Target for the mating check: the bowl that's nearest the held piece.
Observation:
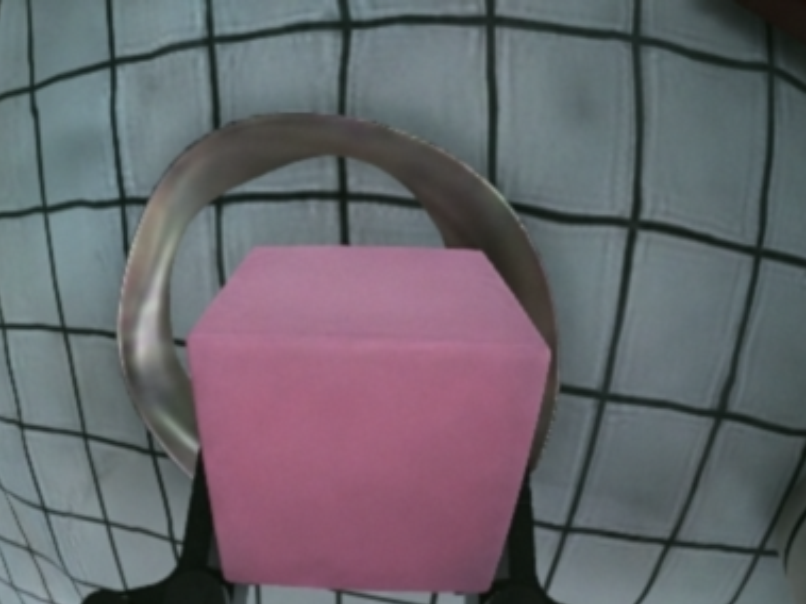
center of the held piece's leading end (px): [366, 349]
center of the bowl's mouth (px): [307, 362]
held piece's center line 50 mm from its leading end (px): [362, 488]
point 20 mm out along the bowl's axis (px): [280, 391]
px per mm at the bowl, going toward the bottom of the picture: 3.3
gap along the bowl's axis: 16.4 mm
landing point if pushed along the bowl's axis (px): [381, 328]
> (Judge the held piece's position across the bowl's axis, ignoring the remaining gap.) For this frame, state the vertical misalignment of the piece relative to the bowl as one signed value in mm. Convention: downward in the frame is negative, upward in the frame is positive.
+13.1 mm
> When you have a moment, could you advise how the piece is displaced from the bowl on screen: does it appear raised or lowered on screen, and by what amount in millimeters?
Raised, 13.1 mm
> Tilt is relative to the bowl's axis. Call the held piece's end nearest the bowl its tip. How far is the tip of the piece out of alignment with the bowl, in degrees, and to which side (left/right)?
13 degrees, left
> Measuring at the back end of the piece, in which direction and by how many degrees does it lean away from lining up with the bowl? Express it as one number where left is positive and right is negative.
-13°
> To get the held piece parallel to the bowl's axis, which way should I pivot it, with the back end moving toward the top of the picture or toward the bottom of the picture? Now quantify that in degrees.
up, 3°
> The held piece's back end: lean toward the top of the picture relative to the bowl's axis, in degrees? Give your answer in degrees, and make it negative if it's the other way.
-3
